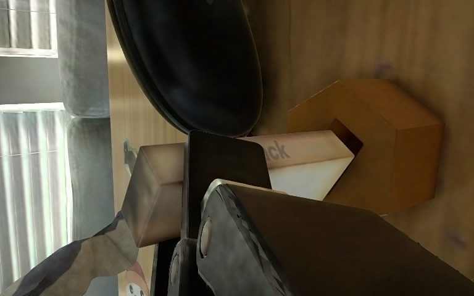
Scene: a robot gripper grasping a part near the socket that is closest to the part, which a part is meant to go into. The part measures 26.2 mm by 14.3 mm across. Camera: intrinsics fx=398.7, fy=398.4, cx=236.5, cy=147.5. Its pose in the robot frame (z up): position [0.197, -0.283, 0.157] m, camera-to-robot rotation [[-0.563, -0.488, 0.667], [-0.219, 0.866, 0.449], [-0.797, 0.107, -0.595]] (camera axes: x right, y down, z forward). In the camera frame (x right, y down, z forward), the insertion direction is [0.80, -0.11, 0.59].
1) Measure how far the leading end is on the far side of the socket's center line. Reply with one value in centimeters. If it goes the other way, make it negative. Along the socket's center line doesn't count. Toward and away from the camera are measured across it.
-0.23
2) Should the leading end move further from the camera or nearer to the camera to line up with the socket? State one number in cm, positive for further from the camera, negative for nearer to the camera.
0.23
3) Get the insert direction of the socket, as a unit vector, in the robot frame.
[0.00, 0.00, -1.00]
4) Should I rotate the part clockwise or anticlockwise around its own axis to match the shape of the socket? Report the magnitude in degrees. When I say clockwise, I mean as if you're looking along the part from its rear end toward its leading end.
2° anticlockwise
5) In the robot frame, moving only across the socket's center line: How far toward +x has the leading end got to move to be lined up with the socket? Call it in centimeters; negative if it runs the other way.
0.39
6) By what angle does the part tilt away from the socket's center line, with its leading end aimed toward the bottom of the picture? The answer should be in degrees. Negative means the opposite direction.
1
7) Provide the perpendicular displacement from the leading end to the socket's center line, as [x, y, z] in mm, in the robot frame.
[3.9, -1.2, 0.0]
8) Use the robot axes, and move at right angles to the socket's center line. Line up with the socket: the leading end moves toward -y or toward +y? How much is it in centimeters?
0.12 cm -y
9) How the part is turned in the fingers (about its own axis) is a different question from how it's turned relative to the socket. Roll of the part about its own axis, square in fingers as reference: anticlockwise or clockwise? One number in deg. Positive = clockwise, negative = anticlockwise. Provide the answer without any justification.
0
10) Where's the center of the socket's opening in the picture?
(331, 157)
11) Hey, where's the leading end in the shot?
(325, 167)
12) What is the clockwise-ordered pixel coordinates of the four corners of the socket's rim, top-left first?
(335, 116), (364, 144), (328, 196), (304, 168)
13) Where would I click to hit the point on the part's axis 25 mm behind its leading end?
(277, 175)
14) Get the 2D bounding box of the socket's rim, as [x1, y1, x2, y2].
[304, 116, 364, 196]
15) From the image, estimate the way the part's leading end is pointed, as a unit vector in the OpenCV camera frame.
[0.80, -0.08, 0.60]
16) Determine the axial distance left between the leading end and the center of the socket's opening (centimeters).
0.74
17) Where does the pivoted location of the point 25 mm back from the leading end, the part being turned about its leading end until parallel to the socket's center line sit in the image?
(276, 177)
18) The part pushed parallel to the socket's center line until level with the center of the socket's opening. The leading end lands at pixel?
(338, 165)
